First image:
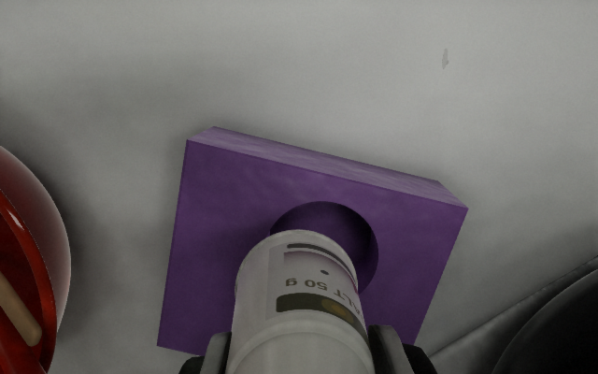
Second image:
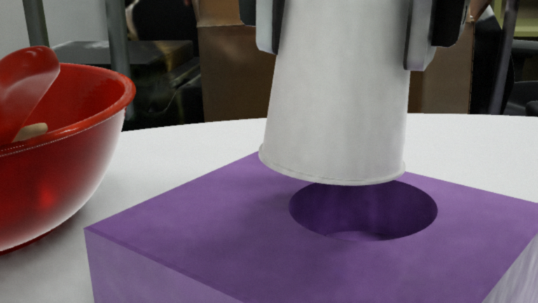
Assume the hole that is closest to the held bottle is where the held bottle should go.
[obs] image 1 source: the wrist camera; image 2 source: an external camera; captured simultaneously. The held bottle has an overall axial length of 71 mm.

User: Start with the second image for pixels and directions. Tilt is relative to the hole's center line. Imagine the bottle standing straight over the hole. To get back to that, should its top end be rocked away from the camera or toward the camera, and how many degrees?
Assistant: Toward the camera, 4 degrees.
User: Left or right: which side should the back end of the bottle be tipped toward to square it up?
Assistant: Left
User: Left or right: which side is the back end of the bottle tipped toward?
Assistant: Right
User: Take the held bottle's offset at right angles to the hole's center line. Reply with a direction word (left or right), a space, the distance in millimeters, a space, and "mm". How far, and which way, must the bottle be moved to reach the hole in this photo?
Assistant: right 10.0 mm
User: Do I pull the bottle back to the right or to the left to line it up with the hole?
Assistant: right
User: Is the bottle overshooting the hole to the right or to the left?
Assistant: left
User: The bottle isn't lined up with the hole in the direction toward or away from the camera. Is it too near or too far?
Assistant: Too near
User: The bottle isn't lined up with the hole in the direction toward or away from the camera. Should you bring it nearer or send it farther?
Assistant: Farther
